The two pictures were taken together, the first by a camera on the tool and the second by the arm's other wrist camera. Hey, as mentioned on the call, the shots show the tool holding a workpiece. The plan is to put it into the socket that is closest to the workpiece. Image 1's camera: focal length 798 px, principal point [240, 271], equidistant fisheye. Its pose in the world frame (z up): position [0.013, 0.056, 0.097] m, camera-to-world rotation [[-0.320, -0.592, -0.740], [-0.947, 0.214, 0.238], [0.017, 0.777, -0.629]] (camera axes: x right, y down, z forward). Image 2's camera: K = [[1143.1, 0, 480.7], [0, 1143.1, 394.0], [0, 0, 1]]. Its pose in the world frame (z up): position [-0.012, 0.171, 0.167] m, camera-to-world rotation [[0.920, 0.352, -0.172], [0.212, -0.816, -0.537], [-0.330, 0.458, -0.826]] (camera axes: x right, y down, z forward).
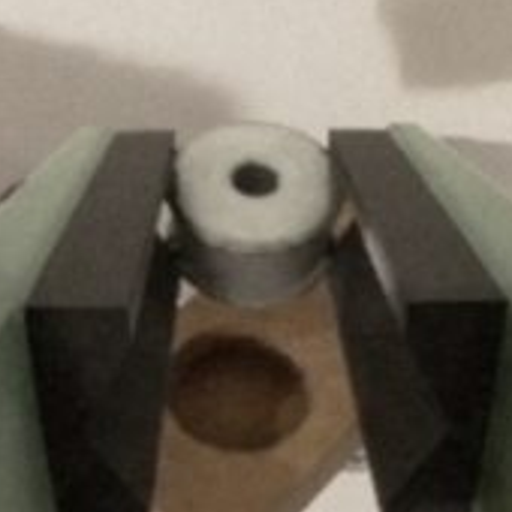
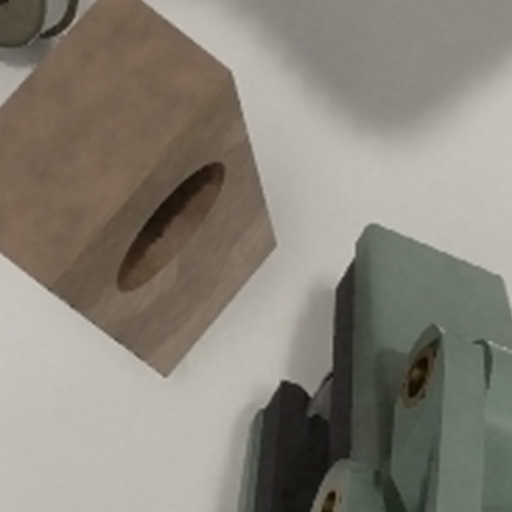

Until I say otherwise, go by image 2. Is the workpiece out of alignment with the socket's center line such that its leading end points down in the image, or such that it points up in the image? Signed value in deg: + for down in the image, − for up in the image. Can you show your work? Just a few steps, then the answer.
Leading end at [348, 355]
10 mm back along its center line: [400, 396]
If it were straight, that would be at [400, 396]
The difference has a component of 1.0 px down in the image
At about 6.65 px/mm, that's 1.0 / 6.65 = 0.2 mm
Its tail end leans asin(0.2 / 10) = 1° that way, so its leading end points up in the image
=> -1

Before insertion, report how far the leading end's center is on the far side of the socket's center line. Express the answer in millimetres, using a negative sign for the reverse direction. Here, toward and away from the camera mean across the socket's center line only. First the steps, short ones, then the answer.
Image 2: leading end at [348, 355], socket at [172, 227]
Image 1: leading end at [250, 241], socket at [238, 384]
Let g be the gap along the axis, d the offset away from image 2's camera, and s the offset downward in image 2
s ≈ -1.2 mm
In image 2 it looks 31.2 mm out along the axis: 0.96 g + 0.26 d = 31.2
In image 1 it looks 18.7 mm out along the axis: 0.51 g + 0.72 d - 0.47 s = 18.7
Solving: g = 31.8 mm, d = 2.7 mm
=> 2.7
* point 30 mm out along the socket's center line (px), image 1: [246, 265]
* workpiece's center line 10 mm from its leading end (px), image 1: [254, 188]
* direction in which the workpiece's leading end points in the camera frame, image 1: [-0.03, 0.61, 0.79]
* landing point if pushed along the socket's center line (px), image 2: [181, 224]
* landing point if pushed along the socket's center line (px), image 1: [242, 370]
